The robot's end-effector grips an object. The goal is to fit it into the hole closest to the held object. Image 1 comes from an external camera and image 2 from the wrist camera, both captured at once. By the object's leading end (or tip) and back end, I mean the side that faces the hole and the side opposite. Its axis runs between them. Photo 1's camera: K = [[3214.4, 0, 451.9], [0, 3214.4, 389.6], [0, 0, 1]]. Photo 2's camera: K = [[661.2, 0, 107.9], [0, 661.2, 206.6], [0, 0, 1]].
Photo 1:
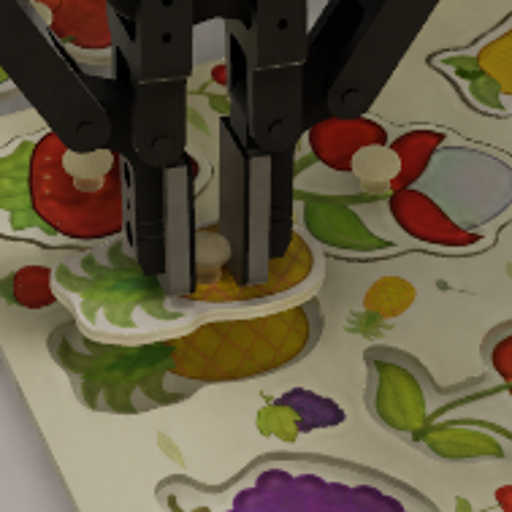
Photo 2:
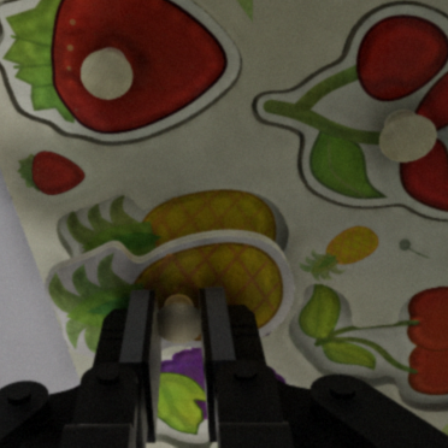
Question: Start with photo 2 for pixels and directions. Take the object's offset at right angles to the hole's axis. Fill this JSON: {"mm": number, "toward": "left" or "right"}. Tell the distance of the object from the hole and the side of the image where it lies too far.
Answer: {"mm": 0.8, "toward": "right"}
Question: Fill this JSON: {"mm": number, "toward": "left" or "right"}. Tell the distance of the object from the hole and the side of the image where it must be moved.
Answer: {"mm": 0.8, "toward": "left"}
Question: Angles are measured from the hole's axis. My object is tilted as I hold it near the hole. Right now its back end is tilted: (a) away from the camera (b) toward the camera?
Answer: b
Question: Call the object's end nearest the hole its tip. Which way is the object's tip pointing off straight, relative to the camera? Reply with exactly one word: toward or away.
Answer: away
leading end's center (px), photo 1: (192, 281)
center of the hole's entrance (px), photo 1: (190, 338)
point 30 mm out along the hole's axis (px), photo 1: (187, 254)
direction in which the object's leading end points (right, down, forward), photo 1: [-0.07, 0.77, 0.63]
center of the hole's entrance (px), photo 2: (172, 246)
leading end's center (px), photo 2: (169, 291)
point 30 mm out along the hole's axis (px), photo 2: (163, 315)
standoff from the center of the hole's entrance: 0.0204 m
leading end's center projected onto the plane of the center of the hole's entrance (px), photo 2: (174, 246)
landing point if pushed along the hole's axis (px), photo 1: (194, 338)
